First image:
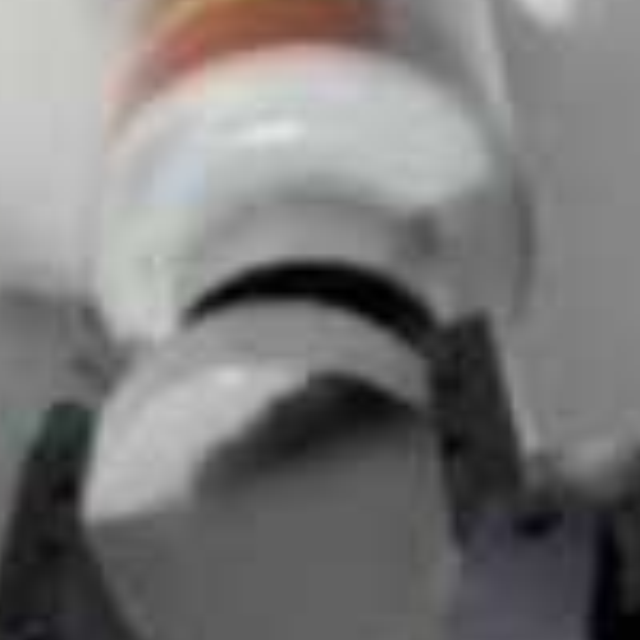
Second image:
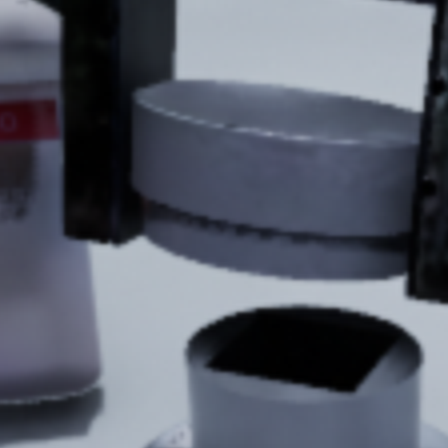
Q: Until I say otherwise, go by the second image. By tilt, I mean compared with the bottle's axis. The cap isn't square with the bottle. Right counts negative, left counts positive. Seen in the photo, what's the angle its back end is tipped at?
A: -5.0°
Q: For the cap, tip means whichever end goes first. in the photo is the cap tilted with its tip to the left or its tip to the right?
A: left
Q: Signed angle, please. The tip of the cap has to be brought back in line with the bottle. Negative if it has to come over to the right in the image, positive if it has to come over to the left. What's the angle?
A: -5.0°
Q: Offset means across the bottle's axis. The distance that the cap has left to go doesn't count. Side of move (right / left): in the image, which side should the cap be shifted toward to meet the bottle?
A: Right
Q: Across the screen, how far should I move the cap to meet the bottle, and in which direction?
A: 2 mm to the right
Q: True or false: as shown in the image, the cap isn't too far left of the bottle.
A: False
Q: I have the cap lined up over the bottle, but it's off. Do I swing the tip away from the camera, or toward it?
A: Away from the camera.
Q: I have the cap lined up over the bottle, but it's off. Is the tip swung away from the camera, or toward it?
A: Toward the camera.
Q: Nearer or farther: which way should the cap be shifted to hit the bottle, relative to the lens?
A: Nearer
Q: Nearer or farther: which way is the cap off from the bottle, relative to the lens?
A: Farther
